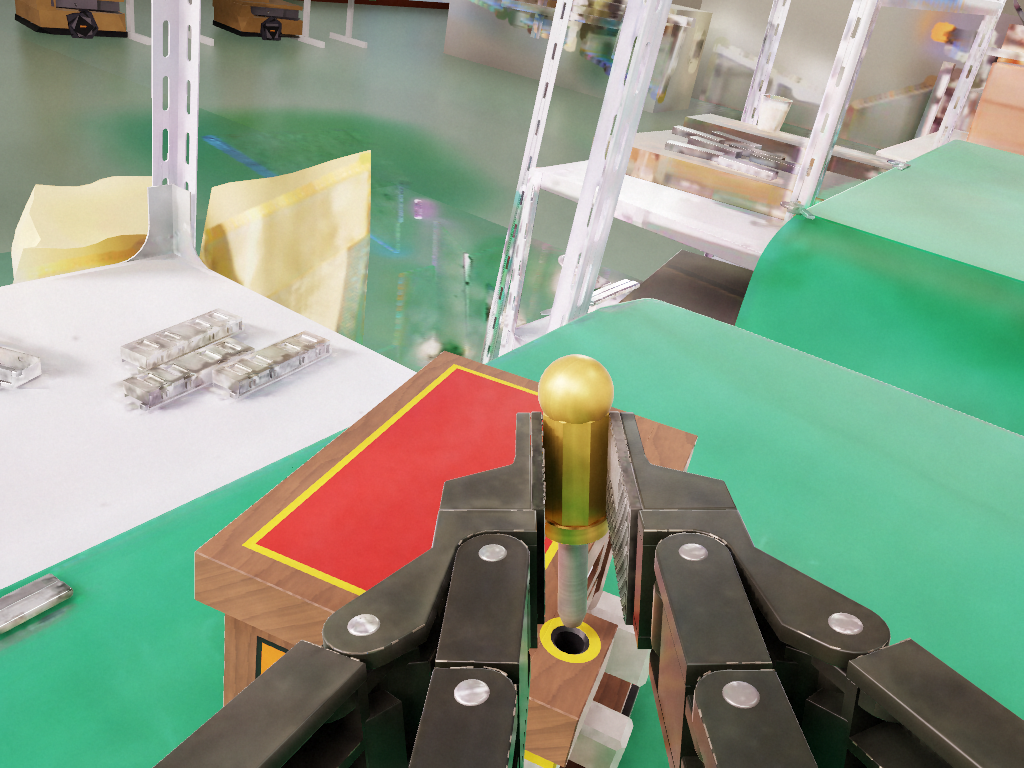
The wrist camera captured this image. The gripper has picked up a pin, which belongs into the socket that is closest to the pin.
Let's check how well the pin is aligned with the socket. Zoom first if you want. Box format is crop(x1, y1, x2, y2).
crop(480, 520, 670, 710)
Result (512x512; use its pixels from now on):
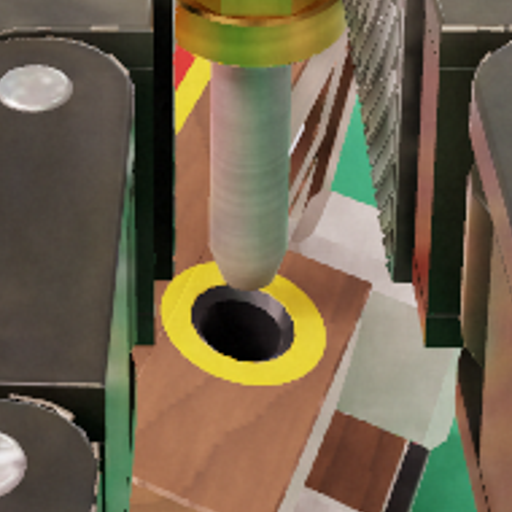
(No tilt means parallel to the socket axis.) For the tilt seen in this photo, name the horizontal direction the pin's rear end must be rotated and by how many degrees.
Right, 11°
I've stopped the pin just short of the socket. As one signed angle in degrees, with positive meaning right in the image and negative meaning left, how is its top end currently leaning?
-11°
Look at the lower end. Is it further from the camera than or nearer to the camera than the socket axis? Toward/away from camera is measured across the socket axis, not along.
further
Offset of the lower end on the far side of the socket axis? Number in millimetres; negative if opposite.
+1.7
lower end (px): (247, 275)
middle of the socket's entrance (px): (243, 321)
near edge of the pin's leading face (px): (242, 296)
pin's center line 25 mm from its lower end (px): (252, 3)
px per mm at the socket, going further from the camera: 9.0
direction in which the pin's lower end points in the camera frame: [0.02, 0.91, 0.41]
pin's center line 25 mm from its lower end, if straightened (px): (316, 19)
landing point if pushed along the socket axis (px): (240, 304)
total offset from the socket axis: 1.8 mm
